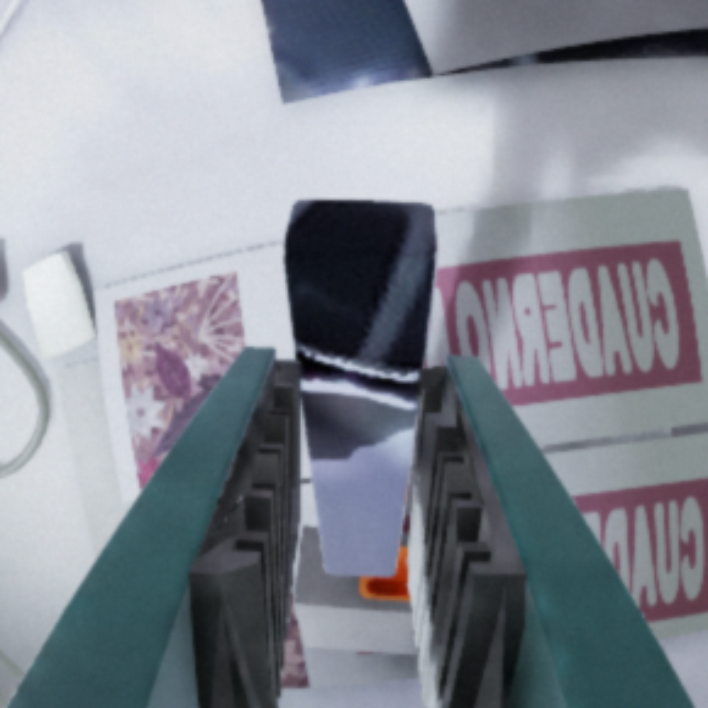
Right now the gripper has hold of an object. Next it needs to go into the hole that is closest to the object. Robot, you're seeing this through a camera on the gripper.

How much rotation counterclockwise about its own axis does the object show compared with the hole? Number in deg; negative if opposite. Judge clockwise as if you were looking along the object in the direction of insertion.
1.6
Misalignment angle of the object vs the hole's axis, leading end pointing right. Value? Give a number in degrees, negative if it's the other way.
0.6
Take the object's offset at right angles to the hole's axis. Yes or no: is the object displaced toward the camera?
Yes
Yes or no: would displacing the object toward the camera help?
No
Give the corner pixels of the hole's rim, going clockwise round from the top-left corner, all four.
(369, 548), (441, 553), (439, 598), (365, 593)
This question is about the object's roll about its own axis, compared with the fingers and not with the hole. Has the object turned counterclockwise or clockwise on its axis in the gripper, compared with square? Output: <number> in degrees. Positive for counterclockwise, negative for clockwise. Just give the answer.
-1.6
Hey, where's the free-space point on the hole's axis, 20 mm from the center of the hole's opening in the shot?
(410, 541)
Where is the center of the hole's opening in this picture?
(404, 573)
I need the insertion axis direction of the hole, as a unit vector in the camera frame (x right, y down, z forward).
[-0.02, 0.52, 0.86]
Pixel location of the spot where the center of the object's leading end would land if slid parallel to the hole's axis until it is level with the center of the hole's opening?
(360, 581)
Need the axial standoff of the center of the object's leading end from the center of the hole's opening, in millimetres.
16 mm
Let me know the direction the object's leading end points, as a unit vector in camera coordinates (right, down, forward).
[0.00, 0.51, 0.86]
